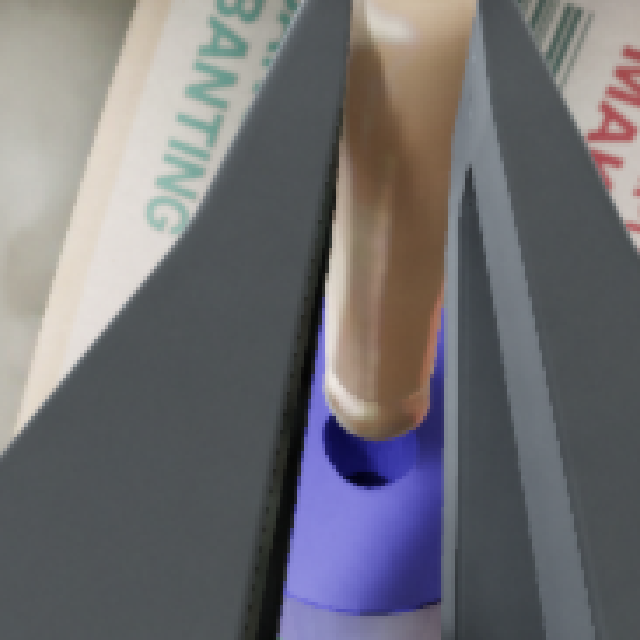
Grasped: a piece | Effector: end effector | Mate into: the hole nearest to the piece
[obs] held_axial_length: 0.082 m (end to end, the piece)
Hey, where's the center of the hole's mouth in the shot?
(370,442)

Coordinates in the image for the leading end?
(376,396)

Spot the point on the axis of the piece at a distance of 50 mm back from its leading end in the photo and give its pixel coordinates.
(397,140)

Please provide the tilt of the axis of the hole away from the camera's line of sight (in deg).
20.5 deg

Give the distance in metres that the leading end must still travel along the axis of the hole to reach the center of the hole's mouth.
0.032 m

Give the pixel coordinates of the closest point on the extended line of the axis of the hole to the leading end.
(374,363)

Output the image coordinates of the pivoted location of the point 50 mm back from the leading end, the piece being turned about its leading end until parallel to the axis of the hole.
(388,199)

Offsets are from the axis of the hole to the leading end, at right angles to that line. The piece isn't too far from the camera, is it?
No, it isn't.

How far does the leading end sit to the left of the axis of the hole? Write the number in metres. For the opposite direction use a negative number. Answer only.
0.000

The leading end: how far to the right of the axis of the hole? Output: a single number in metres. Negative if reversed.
0.000

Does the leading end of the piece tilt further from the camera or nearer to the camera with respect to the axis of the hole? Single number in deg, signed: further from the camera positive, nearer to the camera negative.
-9.1

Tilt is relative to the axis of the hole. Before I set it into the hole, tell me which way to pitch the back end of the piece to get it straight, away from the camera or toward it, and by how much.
Toward the camera by 9.1°
